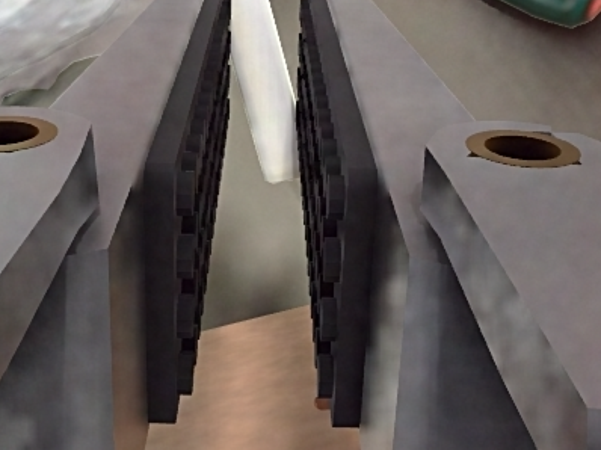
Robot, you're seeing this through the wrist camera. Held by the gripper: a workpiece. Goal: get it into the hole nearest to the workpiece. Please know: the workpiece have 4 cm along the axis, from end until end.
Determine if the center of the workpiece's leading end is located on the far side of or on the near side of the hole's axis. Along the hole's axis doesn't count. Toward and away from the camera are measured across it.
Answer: Near side
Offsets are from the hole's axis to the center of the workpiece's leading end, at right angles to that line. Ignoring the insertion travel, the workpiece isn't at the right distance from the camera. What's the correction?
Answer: Move it farther from the camera.
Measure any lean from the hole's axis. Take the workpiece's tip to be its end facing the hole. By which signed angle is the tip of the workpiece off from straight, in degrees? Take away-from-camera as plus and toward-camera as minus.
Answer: +10°
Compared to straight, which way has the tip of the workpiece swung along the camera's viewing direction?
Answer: Away from the camera
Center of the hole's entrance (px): [347, 395]
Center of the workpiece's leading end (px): [289, 175]
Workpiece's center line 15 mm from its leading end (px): [262, 77]
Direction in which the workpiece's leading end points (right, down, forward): [0.26, 0.93, 0.26]
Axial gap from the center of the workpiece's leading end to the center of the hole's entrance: 35.4 mm
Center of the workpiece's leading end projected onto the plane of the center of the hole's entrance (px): [348, 404]
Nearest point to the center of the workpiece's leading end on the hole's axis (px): [289, 172]
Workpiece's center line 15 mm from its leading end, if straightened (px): [263, 75]
